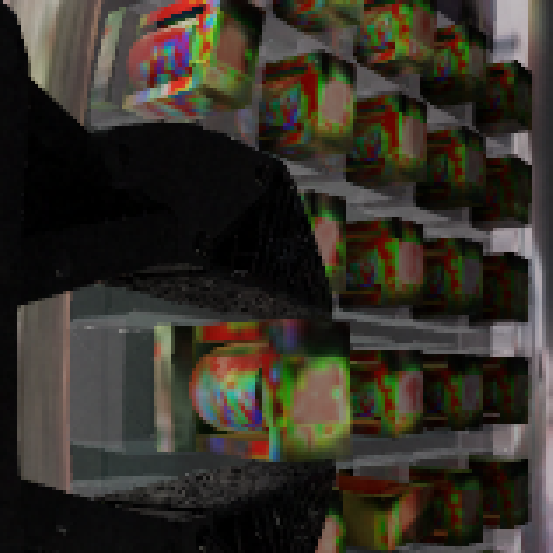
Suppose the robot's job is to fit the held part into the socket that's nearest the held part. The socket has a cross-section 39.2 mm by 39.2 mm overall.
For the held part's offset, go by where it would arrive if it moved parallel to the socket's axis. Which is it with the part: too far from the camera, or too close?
Too close to the camera, 4.8 mm.

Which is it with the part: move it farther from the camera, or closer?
Move it farther from the camera, 4.8 mm.

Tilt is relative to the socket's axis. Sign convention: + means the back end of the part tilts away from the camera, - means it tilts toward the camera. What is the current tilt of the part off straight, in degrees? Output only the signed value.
-11

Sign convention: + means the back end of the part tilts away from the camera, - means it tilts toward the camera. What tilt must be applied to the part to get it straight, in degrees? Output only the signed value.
+11

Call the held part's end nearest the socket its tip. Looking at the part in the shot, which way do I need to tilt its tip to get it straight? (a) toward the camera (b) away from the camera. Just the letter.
a
